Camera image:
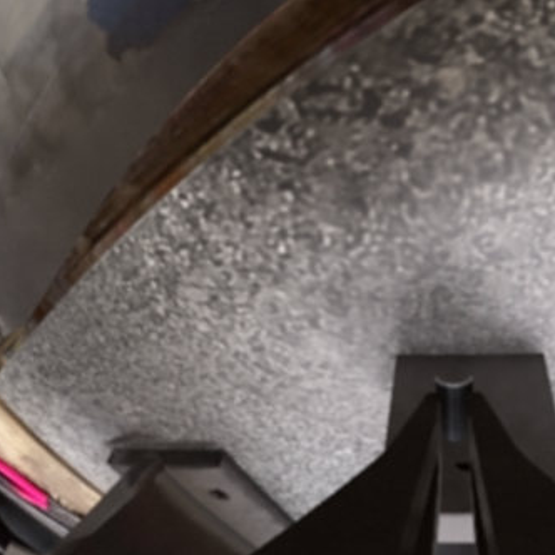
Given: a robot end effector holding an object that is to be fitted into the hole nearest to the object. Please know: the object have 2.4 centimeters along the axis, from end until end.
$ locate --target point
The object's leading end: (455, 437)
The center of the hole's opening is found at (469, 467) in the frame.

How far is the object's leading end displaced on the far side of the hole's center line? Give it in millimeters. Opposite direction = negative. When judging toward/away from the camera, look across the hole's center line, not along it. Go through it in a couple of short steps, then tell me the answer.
Leading end at (455, 437), hole at (469, 467)
Gap along the axis ≈ 18.2 mm
Pushed straight in, it lands at (455, 473)
Its miss has a component of 7.0 px nearer to the camera
Scale that way ≈ 2.82 px/mm
Offset = 7.0 / 2.82 = 2.5 mm
Answer: -2.5
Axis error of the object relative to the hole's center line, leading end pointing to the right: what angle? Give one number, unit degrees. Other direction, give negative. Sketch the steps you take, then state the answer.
Leading end at (455, 437)
20 mm back along its center line: (454, 391)
If it were straight, that would be at (455, 386)
The difference has a component of 1.5 px to the left
At about 4.39 px/mm, that's 1.5 / 4.39 = 0.3 mm
Its back end leans asin(0.3 / 20) = 1° that way, so its leading end points to the right
Answer: +1
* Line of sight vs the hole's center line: 33°
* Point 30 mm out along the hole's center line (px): (472, 401)
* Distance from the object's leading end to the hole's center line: 4.6 mm
